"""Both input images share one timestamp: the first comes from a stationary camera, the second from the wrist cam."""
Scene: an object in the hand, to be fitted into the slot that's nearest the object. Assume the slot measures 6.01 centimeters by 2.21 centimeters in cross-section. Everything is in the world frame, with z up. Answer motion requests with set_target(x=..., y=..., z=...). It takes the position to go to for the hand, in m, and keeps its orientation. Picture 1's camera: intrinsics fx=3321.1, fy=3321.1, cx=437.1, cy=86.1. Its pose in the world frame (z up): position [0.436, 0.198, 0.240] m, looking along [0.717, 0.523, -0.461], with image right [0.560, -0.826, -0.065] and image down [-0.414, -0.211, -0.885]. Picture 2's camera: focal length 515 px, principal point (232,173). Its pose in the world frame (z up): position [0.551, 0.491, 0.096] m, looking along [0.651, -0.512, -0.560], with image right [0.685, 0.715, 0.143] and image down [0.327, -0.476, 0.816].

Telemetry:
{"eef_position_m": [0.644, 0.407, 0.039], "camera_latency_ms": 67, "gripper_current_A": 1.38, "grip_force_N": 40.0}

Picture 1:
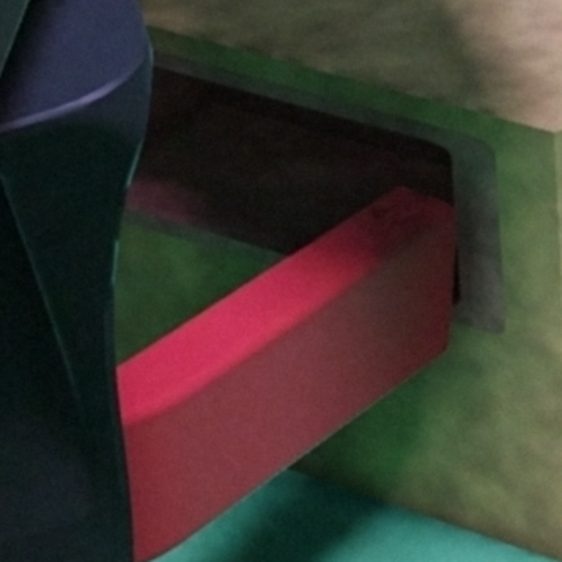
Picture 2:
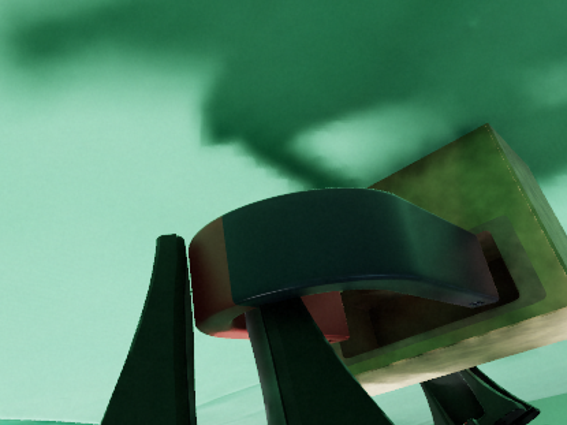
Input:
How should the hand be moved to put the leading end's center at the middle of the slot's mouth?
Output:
set_target(x=0.648, y=0.410, z=0.041)
